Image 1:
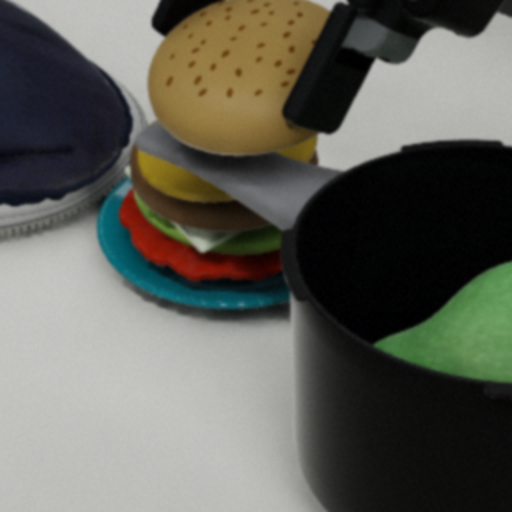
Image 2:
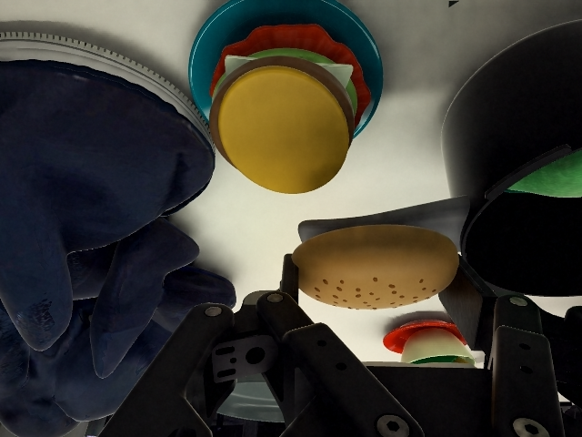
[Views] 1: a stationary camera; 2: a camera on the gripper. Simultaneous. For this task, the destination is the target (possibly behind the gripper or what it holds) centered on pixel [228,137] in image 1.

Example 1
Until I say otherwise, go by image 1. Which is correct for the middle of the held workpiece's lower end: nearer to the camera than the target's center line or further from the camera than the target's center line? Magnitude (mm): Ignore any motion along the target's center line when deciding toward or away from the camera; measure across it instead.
Nearer, 43 mm
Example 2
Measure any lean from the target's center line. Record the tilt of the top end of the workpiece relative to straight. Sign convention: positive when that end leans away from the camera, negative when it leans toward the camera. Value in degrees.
-10°
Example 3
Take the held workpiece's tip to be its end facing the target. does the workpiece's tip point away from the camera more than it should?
yes
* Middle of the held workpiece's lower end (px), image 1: (255, 85)
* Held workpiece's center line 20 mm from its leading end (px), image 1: (246, 36)
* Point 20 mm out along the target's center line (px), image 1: (228, 90)
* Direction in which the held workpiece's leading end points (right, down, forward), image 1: [0.19, 0.70, 0.68]
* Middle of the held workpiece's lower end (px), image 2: (370, 255)
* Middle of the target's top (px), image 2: (283, 142)
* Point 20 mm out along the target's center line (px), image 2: (281, 173)
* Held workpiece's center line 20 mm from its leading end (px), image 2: (374, 302)
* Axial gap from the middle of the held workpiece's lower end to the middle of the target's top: 48 mm
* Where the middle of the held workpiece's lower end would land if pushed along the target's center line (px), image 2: (362, 174)
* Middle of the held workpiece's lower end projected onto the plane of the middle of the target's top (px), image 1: (252, 206)
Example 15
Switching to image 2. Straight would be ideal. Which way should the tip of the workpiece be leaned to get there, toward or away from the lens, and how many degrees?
Away from the lens, 13°
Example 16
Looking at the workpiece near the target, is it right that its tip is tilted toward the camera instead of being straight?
Yes
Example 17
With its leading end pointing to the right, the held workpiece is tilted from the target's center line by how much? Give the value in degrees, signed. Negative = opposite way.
-1
